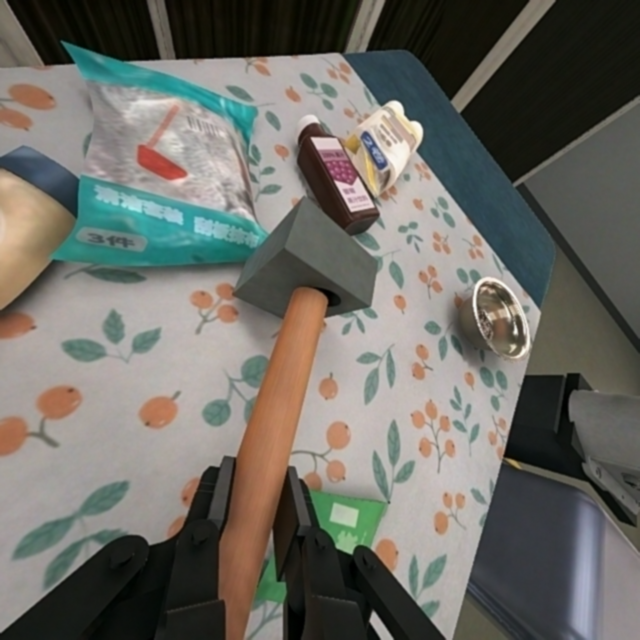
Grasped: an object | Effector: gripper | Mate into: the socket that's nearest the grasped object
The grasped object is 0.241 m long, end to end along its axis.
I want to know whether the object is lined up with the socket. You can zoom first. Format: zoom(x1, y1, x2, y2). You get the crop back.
zoom(220, 240, 420, 440)
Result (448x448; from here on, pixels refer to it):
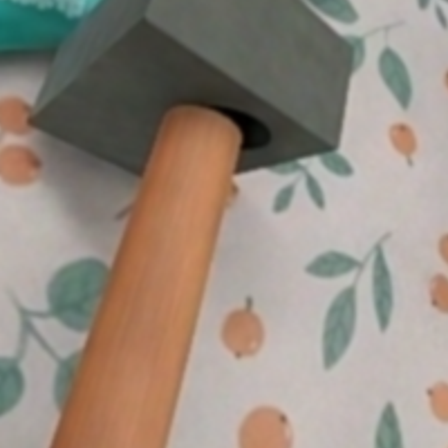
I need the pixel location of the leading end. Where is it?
[203, 126]
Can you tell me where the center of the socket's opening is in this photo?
[229, 129]
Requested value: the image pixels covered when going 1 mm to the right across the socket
3.0
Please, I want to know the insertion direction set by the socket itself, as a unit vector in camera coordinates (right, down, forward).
[0.23, -0.91, 0.35]
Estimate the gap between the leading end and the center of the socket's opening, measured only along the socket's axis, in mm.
2 mm
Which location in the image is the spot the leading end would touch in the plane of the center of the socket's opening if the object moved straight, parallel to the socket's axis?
[205, 121]
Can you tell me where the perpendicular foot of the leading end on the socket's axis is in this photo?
[228, 134]
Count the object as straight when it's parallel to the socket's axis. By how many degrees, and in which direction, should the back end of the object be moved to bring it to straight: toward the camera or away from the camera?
2.0°, away from the camera
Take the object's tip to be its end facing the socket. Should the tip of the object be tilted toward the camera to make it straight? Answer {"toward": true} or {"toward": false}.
{"toward": true}
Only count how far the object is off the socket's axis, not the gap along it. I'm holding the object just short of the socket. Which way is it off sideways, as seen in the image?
Left.
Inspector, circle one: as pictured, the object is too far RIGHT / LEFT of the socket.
Left
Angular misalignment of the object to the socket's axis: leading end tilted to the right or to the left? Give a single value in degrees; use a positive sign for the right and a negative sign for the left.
0.5
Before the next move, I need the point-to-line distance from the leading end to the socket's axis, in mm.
9 mm
